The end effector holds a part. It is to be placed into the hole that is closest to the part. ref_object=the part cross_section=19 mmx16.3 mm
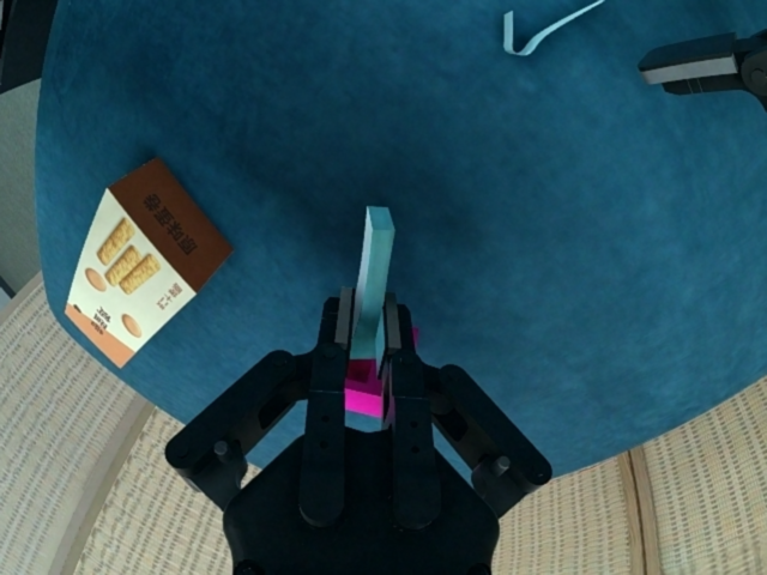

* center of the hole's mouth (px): (356, 367)
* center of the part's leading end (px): (358, 344)
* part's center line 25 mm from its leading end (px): (363, 311)
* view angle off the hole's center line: 36°
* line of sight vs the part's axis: 41°
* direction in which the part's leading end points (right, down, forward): [-0.14, 0.76, 0.63]
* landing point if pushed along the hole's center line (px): (354, 379)

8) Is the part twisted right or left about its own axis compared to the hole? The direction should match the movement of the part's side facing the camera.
right

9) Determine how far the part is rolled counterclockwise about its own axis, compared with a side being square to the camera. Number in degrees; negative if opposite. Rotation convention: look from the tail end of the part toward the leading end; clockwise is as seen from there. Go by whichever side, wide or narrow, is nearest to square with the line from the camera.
10

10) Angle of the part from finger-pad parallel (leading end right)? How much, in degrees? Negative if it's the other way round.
1

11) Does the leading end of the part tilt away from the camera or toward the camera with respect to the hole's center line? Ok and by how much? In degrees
1° toward

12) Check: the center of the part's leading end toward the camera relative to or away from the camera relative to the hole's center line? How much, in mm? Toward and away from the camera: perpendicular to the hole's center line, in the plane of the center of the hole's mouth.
8.8 mm toward

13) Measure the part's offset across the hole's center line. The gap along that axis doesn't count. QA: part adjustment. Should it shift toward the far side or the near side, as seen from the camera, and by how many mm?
Far side, 8.8 mm
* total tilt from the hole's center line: 1°
